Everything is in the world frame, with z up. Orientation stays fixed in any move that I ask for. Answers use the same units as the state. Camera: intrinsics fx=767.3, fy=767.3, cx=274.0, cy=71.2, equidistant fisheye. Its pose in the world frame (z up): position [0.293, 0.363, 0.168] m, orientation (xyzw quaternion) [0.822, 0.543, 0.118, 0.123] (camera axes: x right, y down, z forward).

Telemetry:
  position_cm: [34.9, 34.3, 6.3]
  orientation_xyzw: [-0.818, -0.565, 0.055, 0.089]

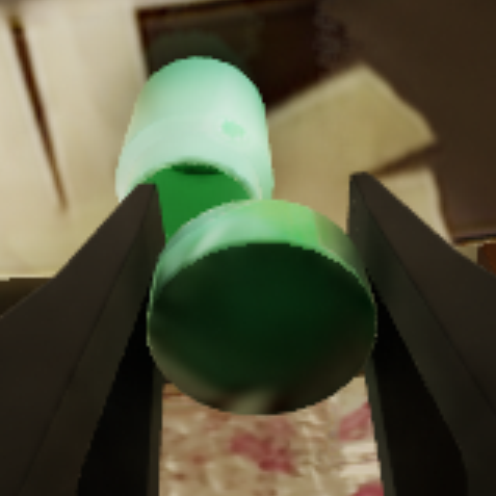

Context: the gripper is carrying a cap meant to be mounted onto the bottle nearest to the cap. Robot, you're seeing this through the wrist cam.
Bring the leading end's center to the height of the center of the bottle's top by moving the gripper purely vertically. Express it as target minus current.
[0.0, 0.0, -2.8]
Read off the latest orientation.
[-0.818, -0.565, 0.055, 0.089]
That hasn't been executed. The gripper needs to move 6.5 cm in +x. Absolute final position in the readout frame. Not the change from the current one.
[41.4, 34.3, 6.3]
